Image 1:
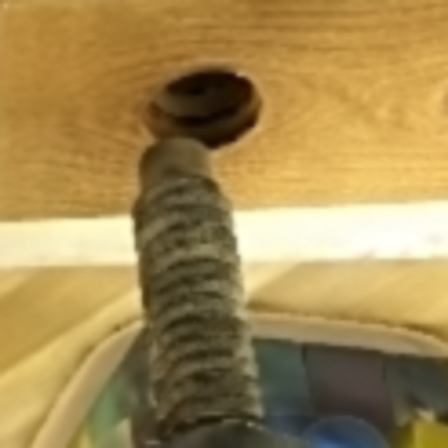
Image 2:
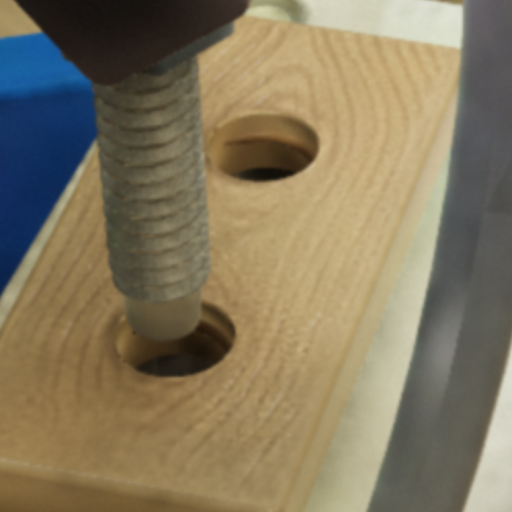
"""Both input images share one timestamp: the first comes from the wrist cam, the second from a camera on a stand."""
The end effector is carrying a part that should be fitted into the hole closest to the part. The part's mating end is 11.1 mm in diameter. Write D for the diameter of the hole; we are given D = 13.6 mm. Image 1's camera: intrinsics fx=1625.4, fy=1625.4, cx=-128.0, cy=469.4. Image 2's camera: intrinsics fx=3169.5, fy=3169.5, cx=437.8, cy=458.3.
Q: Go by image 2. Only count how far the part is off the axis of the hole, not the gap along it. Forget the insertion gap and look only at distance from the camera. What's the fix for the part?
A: Move it away from the camera.
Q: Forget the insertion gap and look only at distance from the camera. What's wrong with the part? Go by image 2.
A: Too close to the camera.
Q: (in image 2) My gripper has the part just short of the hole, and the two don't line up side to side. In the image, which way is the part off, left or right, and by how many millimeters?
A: Left, 1.0 mm
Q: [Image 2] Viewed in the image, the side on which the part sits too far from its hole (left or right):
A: Left
